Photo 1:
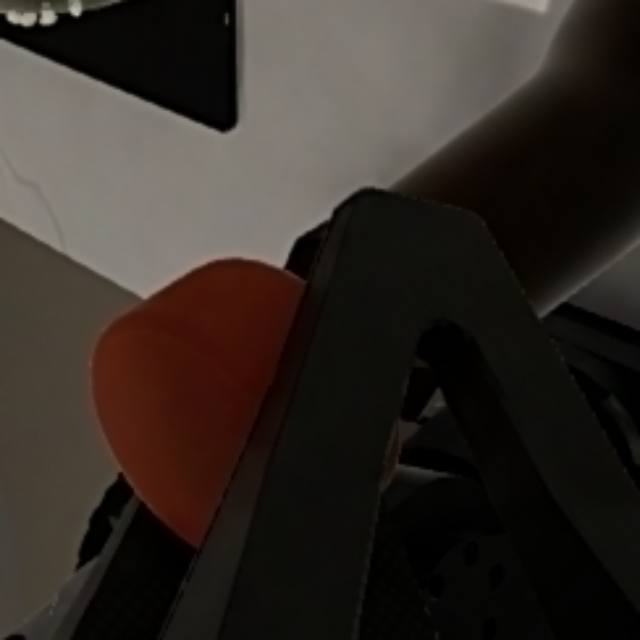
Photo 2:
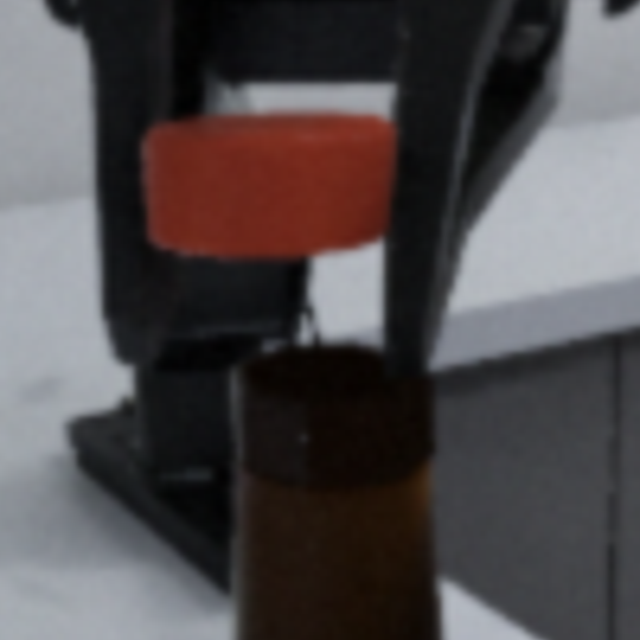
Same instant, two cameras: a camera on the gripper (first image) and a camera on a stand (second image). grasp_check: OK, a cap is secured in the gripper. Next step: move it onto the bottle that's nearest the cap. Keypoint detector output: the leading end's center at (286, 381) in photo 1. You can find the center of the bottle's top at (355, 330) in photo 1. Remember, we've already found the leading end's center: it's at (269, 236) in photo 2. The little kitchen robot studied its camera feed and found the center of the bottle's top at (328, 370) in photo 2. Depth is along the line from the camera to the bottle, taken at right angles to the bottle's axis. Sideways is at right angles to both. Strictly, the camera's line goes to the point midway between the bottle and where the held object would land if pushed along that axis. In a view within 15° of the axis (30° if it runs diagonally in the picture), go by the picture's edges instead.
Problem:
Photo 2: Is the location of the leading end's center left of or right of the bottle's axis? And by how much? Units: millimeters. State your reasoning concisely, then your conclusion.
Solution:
Leading end at (269, 236), bottle at (328, 370)
Gap along the axis ≈ 17.2 mm
Pushed straight on, it lands at (275, 368)
Its miss has a component of 53.5 px left
Scale that way ≈ 8.06 px/mm
Offset = 53.5 / 8.06 = 6.6 mm
Answer: 6.6 mm left
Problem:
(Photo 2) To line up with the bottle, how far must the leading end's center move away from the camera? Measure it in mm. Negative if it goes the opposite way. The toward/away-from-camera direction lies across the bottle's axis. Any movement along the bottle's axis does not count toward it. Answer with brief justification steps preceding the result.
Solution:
Photo 2: leading end at (269, 236), bottle at (328, 370)
Photo 1: leading end at (286, 381), bottle at (355, 330)
Let g be the gap along the axis, d the offset away from photo 2's camera, and s the offset to the right in photo 2
s ≈ -6.6 mm
In photo 2 it looks 16.7 mm out along the axis: 0.95 g + 0.31 d + 0.01 s = 16.7
In photo 1 it looks 0.2 mm across the axis (down is positive): 0.99 d + 0.16 s = 0.2
Solving: g = 17.2 mm, d = 1.3 mm
Answer: -1.3
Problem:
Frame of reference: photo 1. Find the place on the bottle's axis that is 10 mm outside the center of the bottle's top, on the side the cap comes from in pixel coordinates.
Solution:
(298, 370)
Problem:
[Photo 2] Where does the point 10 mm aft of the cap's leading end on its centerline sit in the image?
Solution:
(267, 156)
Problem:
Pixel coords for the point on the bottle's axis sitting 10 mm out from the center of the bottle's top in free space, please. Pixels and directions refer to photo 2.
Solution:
(326, 293)
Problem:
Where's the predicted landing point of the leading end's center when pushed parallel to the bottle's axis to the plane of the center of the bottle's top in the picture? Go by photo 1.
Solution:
(388, 309)
